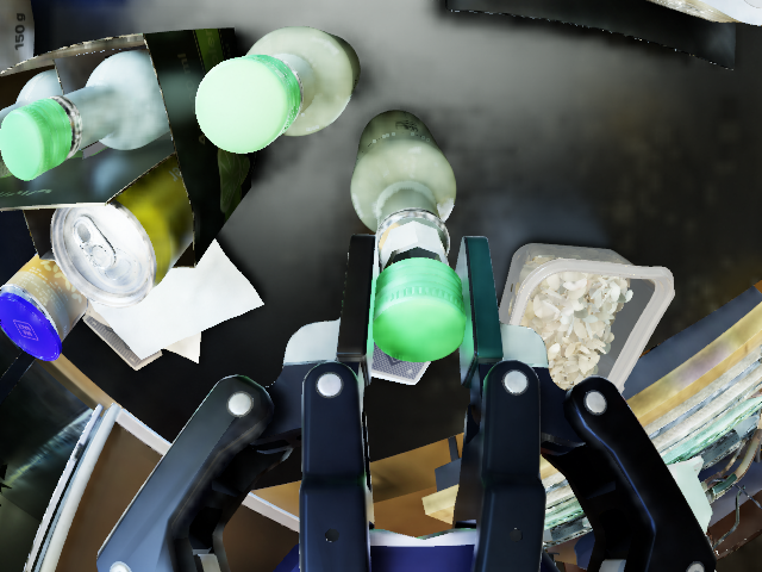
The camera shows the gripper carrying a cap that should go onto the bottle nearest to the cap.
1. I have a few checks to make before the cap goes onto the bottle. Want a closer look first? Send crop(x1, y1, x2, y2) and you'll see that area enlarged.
crop(320, 200, 490, 370)
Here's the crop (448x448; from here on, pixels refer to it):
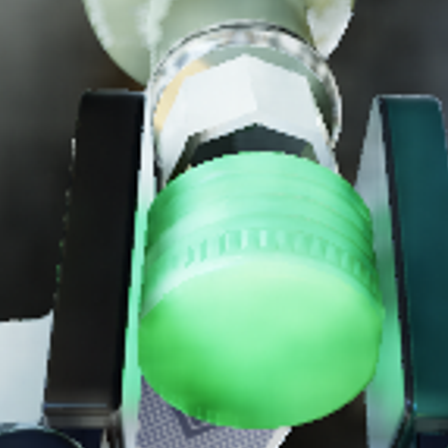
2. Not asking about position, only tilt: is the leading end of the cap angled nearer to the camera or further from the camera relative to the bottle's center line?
nearer
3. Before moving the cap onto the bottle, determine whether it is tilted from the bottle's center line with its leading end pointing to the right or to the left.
right
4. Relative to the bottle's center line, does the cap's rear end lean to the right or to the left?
left
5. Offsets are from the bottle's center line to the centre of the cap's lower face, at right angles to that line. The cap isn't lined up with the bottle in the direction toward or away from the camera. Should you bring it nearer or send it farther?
Nearer
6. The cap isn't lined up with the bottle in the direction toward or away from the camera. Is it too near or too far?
Too far
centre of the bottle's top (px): (252, 191)
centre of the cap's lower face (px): (257, 239)
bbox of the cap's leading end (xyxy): [140, 144, 372, 320]
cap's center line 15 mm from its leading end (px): (260, 340)
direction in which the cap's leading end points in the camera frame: [0.04, -0.65, 0.76]
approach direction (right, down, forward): [-0.01, -0.57, 0.82]
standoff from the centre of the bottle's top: 6.6 mm
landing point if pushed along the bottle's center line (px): (252, 205)
